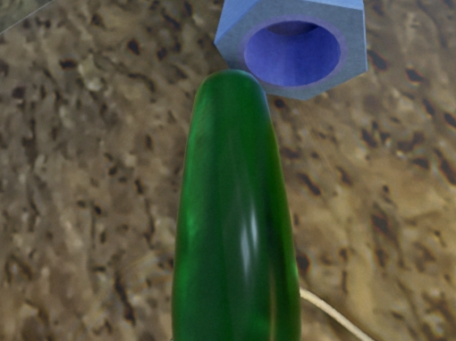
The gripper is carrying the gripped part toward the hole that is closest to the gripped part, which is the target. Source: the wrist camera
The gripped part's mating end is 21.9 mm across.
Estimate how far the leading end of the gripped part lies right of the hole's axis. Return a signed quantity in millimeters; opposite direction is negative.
-15.3

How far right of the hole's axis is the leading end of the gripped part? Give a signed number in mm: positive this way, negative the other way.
-15.3

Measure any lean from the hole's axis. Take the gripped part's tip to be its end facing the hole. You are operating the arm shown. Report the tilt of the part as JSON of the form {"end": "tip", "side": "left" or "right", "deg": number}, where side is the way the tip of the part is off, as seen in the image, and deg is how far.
{"end": "tip", "side": "left", "deg": 9.8}

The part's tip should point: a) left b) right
b

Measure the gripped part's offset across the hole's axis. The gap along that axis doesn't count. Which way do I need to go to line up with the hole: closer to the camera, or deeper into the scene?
Closer to the camera.

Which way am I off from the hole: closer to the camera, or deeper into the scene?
Deeper into the scene.
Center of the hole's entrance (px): (290, 58)
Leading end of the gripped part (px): (229, 83)
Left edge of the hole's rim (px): (243, 53)
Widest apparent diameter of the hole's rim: 97 px
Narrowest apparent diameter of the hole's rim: 66 px
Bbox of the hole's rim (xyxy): [243, 20, 340, 86]
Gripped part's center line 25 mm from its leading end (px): (232, 169)
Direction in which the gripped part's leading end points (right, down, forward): [-0.01, -0.84, 0.55]
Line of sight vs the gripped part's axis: 52.8 deg
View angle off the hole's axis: 46.5 deg
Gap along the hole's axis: 4.7 mm
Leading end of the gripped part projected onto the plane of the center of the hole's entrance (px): (232, 70)
